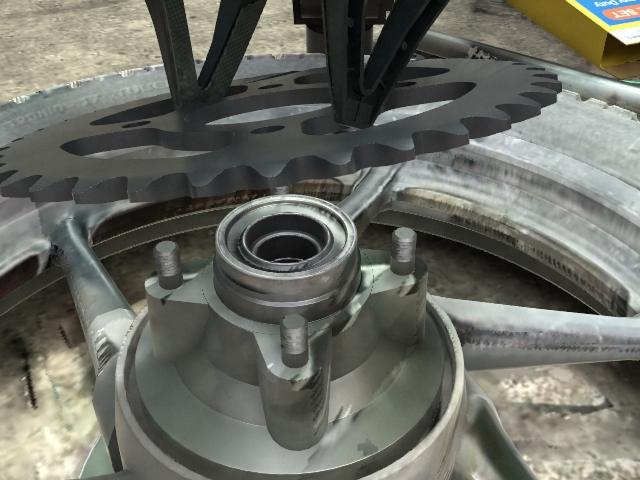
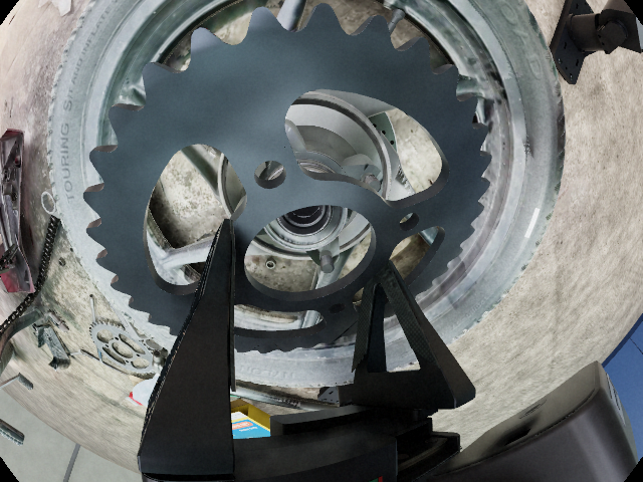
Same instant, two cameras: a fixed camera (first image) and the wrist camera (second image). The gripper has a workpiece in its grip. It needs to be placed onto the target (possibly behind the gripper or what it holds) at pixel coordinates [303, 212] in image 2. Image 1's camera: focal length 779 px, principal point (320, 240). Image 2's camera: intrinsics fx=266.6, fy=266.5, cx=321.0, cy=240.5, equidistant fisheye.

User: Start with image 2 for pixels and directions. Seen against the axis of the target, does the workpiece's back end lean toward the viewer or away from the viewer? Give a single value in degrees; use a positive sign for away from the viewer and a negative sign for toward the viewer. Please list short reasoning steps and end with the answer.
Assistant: Leading end at (309, 251)
10 mm back along its center line: (315, 268)
If it were straight, that would be at (310, 263)
The difference has a component of 5.1 px away from the viewer
At about 1.98 px/mm, that's 5.1 / 1.98 = 2.6 mm
Its back end leans asin(2.6 / 10) = 15° that way, so its leading end points toward the viewer
Final answer: 15
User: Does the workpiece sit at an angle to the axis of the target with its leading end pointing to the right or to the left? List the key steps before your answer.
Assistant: Leading end at (309, 251)
10 mm back along its center line: (315, 268)
If it were straight, that would be at (310, 263)
The difference has a component of 5.0 px to the right
At about 2.37 px/mm, that's 5.0 / 2.37 = 2.1 mm
Its back end leans asin(2.1 / 10) = 12° that way, so its leading end points to the left
Final answer: Left
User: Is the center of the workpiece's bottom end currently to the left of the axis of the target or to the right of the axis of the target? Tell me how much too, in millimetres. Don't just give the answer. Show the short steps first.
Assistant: Leading end at (309, 251), target at (303, 212)
Gap along the axis ≈ 48.6 mm
Pushed straight on, it lands at (308, 211)
Its miss has a component of 5.3 px to the right
Scale that way ≈ 1.63 px/mm
Offset = 5.3 / 1.63 = 3.3 mm
Final answer: Right, 3.3 mm
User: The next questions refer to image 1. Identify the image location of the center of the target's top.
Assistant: (286, 233)
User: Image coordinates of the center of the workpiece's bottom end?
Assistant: (272, 121)
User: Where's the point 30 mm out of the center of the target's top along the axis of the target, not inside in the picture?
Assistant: (283, 167)
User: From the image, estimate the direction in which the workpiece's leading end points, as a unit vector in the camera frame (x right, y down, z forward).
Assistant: [0.14, 0.94, 0.32]
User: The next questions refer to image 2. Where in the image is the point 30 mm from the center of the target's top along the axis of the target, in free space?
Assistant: (302, 234)
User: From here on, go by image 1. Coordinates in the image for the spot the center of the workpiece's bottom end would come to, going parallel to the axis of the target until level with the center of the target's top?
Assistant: (277, 233)
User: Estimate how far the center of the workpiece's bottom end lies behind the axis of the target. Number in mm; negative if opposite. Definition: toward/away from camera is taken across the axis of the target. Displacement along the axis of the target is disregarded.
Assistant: 0.3
